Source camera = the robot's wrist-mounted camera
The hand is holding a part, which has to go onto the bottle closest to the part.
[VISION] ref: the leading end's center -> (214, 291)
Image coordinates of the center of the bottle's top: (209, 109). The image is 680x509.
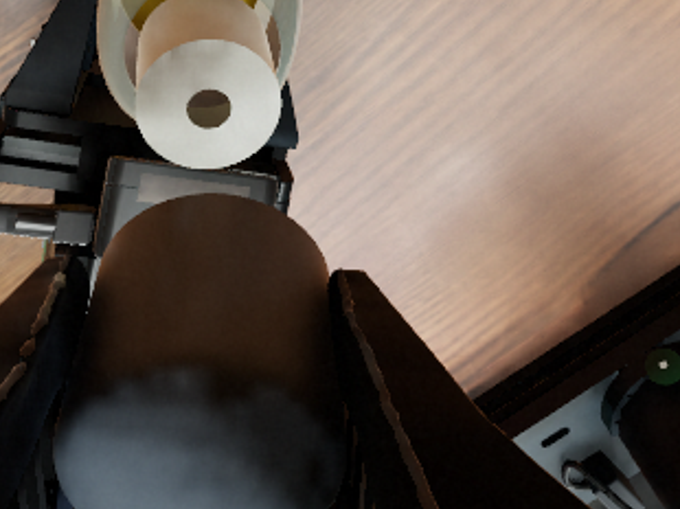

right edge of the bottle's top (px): (282, 102)
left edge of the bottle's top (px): (134, 116)
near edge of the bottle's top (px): (203, 41)
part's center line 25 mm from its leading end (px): (200, 461)

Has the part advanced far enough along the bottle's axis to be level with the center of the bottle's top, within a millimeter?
no
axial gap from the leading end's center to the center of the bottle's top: 35.1 mm
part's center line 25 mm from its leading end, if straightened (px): (226, 460)
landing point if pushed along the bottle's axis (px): (203, 153)

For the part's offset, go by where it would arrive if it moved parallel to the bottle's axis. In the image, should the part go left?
No

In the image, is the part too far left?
Yes

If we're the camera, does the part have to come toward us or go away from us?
toward us

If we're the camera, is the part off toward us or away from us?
away from us
